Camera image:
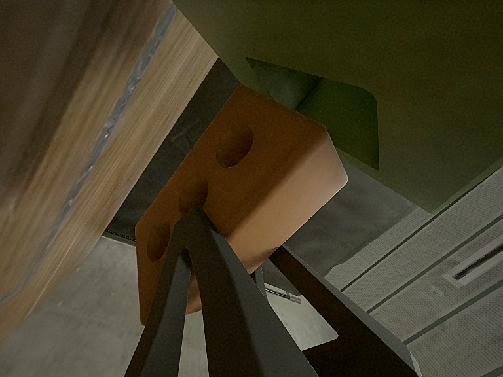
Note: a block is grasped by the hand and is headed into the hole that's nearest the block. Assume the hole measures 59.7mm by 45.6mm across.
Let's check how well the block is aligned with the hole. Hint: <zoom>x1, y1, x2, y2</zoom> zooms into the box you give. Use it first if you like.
<zoom>170, 10, 460, 300</zoom>
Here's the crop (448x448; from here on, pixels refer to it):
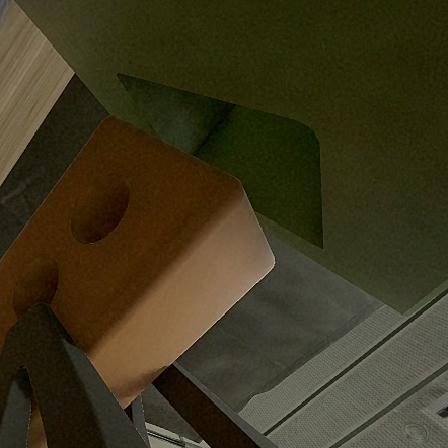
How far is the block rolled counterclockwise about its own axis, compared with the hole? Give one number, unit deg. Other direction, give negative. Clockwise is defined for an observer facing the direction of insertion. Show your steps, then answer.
Across its leading end, its midline runs from (145, 154) to (267, 228)
Matched to the hole, that would run from (144, 153) to (267, 228)
So it's rolled about 1° counterclockwise
Final answer: +1
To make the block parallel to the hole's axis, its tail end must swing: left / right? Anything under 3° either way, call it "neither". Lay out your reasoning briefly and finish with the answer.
Leading end at (192, 182)
50 mm back along its center line: (87, 303)
If it were straight, that would be at (88, 304)
The difference has a component of 1.9 px left
At about 2.99 px/mm, that's 1.9 / 2.99 = 0.6 mm
Its tail end leans asin(0.6 / 50) = 1° that way, so its leading end points right
Final answer: neither
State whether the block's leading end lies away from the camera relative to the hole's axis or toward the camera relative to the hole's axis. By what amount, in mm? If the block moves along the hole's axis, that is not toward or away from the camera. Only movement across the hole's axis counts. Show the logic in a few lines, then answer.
Leading end at (192, 182), hole at (216, 159)
Gap along the axis ≈ 7.7 mm
Pushed straight in, it lands at (211, 161)
Its miss has a component of 4.5 px away from the camera
Scale that way ≈ 1.17 px/mm
Offset = 4.5 / 1.17 = 3.8 mm
Final answer: 3.8 mm away
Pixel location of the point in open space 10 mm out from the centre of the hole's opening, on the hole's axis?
(190, 189)
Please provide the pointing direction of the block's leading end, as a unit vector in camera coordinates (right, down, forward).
[0.65, -0.73, -0.22]
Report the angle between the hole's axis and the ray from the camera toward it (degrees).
73
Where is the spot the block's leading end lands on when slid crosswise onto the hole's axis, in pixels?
(196, 182)
